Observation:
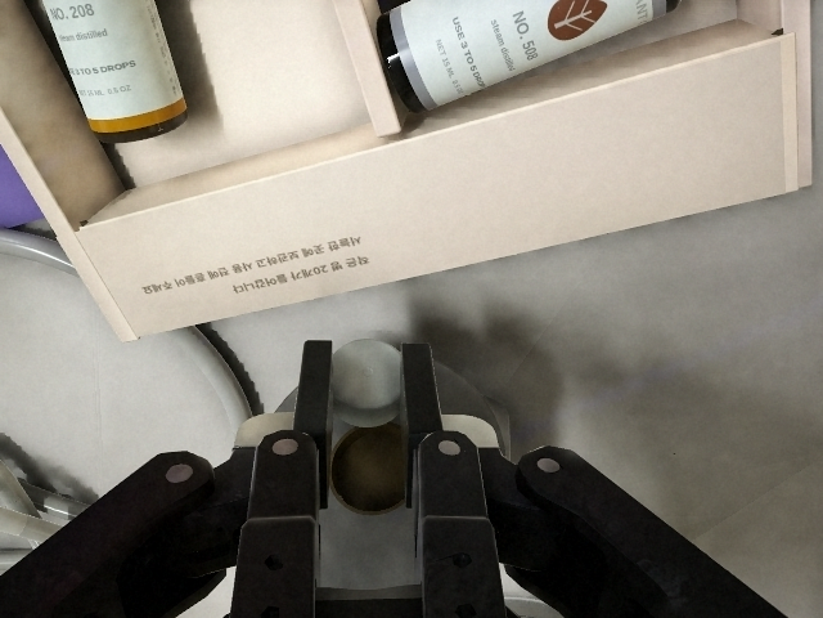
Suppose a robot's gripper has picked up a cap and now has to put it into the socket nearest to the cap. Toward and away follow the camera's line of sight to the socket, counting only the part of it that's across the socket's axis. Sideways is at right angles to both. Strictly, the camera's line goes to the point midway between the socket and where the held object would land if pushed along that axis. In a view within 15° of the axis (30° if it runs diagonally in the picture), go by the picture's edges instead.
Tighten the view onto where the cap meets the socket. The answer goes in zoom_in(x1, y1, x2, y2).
zoom_in(200, 260, 540, 600)
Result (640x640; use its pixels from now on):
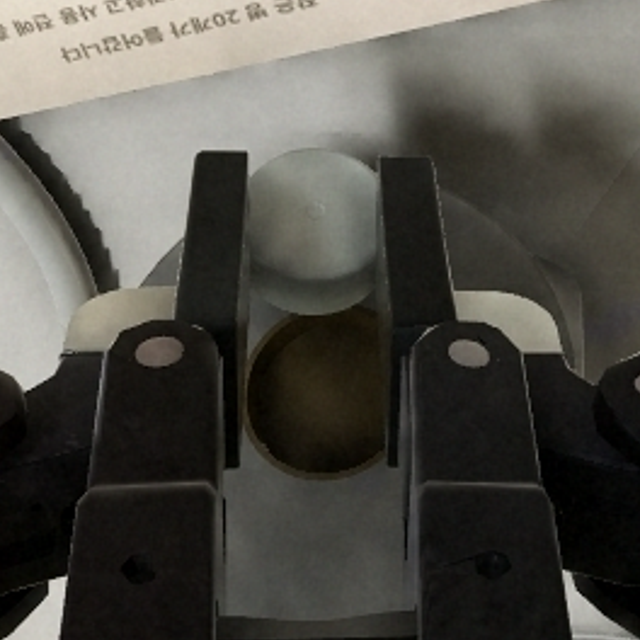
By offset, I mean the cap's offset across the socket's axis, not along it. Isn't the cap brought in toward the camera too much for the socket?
No
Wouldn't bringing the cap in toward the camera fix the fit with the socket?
Yes
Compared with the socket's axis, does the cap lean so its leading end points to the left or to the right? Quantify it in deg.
left, 13.6°
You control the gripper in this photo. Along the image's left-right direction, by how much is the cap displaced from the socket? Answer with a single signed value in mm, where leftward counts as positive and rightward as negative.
-8.6 mm
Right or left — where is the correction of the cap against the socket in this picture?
Left
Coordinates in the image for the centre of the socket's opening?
(328, 388)
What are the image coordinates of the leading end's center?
(313, 246)
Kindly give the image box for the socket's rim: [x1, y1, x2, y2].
[246, 308, 411, 473]
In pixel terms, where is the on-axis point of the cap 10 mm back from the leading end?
(314, 211)
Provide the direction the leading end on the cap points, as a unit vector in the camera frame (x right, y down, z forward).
[-0.07, 0.58, 0.81]
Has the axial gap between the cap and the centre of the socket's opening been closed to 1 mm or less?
no
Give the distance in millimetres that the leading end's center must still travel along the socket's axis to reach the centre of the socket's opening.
13.8 mm
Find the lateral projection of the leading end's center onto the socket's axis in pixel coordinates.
(307, 356)
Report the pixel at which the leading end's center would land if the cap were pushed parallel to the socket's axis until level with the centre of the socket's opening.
(333, 283)
